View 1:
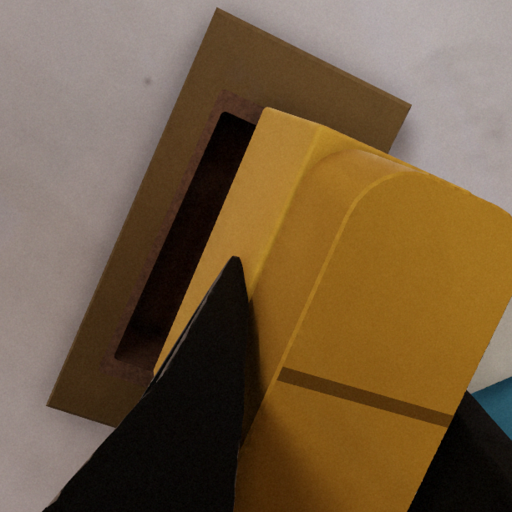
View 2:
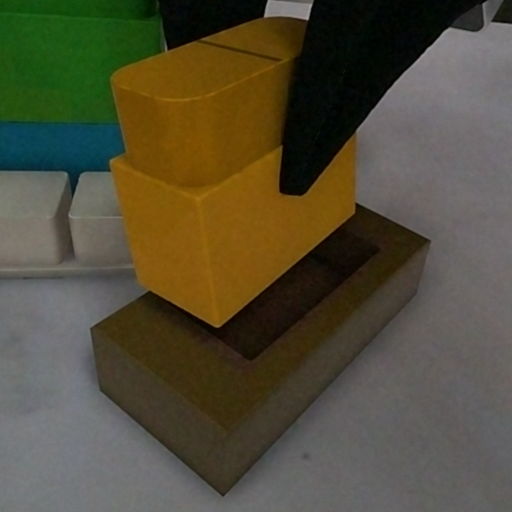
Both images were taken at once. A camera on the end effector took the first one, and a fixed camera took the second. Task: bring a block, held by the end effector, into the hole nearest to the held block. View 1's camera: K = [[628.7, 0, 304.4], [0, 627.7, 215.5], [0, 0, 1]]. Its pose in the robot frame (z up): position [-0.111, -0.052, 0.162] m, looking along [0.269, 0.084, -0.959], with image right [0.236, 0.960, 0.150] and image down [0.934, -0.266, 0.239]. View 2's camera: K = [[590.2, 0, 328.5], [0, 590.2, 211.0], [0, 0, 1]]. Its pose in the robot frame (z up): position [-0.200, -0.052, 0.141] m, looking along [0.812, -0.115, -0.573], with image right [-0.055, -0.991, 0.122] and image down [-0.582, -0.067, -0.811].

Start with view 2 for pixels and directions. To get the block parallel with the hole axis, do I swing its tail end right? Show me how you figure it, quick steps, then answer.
Leading end at [255, 245]
50 mm back along its center line: [240, 80]
If it were straight, that would be at [266, 83]
The difference has a component of 26.5 px left
At about 4.19 px/mm, that's 26.5 / 4.19 = 6.3 mm
Its tail end leans asin(6.3 / 50) = 7° that way, so its leading end points right
=> yes
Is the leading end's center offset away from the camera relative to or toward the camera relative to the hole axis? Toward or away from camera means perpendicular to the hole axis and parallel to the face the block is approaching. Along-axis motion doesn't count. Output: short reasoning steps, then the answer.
View 2: leading end at [255, 245], hole at [283, 273]
View 1: leading end at [270, 264], hole at [229, 264]
Let g be the gap along the axis, d the offset away from view 2's camera, and s the offset to the right in view 2
s ≈ -8.8 mm
In view 2 it looks 7.2 mm out along the axis: 0.75 g + 0.66 d + 0.02 s = 7.2
In view 1 it looks 1.2 mm out along the axis: 0.31 g + 0.94 d + 0.13 s = 1.2
Solving: g = 10.8 mm, d = -1.1 mm
=> toward
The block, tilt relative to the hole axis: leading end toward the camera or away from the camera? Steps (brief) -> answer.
Leading end at [255, 245]
50 mm back along its center line: [240, 80]
If it were straight, that would be at [266, 83]
The difference has a component of 2.5 px away from the camera
At about 1.69 px/mm, that's 2.5 / 1.69 = 1.5 mm
Its tail end leans asin(1.5 / 50) = 2° that way, so its leading end points toward the camera
=> toward
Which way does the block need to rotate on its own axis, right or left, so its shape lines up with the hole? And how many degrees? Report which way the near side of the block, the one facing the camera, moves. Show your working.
Across its leading end, its midline runs from [218, 228] to [296, 263]
Matched to the hole, that would run from [219, 228] to [295, 264]
So it's rolled about 1° right
=> left, 1°
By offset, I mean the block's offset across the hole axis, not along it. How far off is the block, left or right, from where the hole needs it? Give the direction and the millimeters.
8.8 mm left
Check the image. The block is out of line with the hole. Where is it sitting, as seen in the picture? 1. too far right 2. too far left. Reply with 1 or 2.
2
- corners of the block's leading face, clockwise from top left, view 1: [264, 105], [385, 159], [274, 405], [151, 373]
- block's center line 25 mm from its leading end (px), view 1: [301, 307]
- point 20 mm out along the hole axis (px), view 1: [233, 294]
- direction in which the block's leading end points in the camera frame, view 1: [-0.28, -0.23, 0.93]
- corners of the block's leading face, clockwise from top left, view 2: [137, 284], [282, 184], [356, 212], [218, 329]
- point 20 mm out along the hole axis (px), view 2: [288, 220]
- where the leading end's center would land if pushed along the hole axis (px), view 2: [253, 273]
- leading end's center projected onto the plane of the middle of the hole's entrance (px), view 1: [265, 250]
